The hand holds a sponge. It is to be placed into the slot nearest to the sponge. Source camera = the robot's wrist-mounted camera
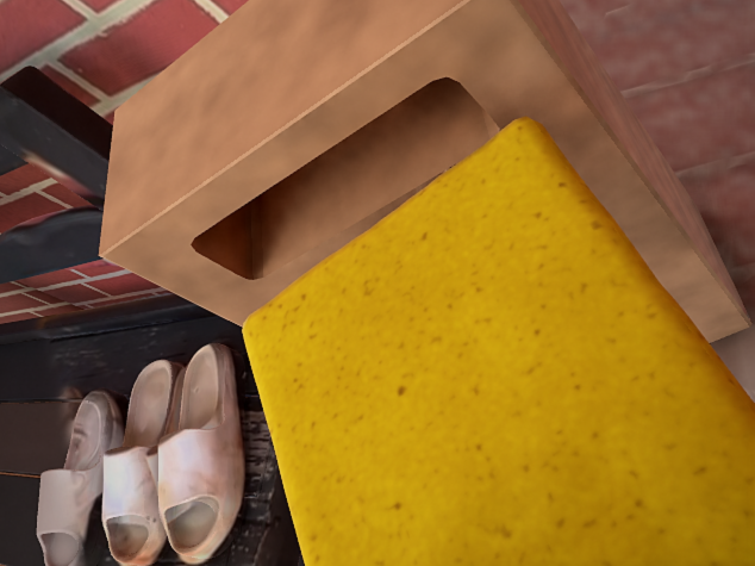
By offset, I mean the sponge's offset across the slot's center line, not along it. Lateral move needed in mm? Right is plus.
-11.1 mm
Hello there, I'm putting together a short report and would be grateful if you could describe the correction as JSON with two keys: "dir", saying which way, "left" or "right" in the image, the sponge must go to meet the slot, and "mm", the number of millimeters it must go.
{"dir": "left", "mm": 11.1}
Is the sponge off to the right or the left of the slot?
It's off to the right.
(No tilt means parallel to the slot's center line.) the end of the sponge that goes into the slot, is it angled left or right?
left
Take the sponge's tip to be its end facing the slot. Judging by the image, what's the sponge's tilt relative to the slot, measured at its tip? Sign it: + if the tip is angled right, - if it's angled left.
-12°
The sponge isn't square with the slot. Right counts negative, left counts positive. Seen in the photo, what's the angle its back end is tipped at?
-12°
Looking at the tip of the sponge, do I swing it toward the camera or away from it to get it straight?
Toward
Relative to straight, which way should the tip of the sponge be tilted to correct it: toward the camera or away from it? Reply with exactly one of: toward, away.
toward
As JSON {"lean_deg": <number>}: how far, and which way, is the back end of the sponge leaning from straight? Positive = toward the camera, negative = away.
{"lean_deg": 4}
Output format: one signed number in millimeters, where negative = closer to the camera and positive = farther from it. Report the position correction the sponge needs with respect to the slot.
2.7
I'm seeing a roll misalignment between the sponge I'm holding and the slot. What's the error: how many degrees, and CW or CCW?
5° CW
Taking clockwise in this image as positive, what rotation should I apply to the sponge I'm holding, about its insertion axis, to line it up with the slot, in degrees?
-5°
